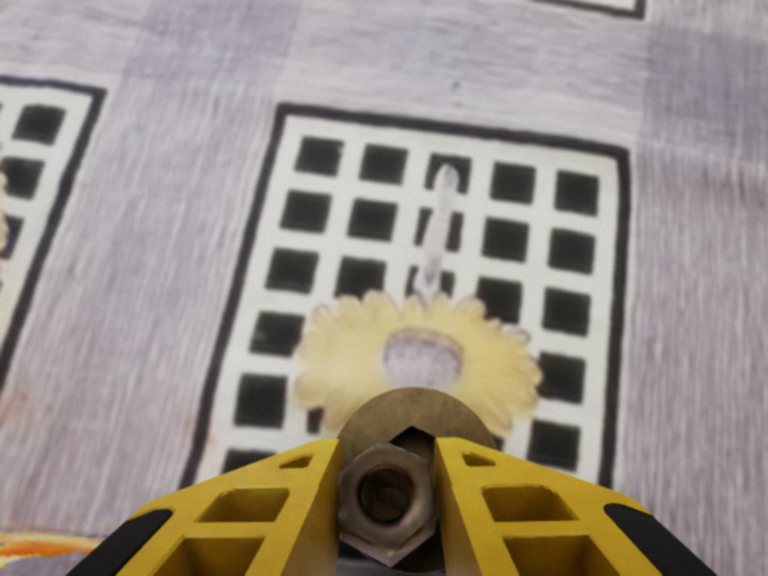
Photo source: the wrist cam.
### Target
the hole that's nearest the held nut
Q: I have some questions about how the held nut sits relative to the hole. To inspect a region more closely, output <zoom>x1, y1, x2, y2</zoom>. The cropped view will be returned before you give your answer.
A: <zoom>240, 306, 510, 576</zoom>
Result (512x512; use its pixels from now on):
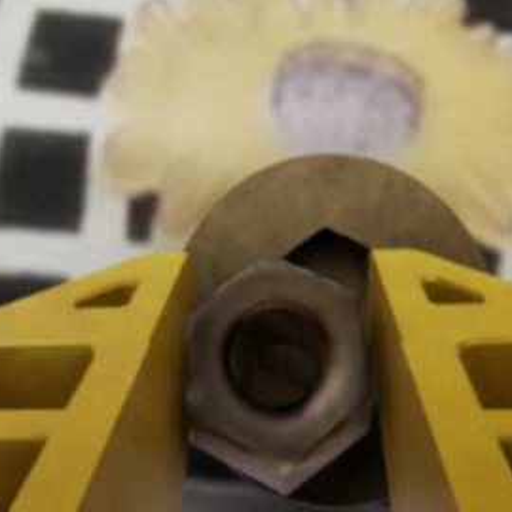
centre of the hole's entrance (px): (332, 323)
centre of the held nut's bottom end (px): (279, 388)
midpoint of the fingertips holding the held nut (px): (277, 287)
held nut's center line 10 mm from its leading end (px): (277, 361)
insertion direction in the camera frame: [0.01, 0.24, 0.97]
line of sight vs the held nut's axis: 14°
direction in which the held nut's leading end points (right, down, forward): [0.03, 0.65, 0.76]
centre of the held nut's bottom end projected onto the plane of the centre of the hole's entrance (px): (279, 377)
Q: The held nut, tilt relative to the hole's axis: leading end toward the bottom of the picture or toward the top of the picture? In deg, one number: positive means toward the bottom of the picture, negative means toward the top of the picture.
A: +27
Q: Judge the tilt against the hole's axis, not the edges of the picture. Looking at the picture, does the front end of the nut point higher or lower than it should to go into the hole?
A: lower
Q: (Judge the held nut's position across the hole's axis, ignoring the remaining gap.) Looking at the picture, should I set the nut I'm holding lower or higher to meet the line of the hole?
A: higher
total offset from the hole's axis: 9 mm
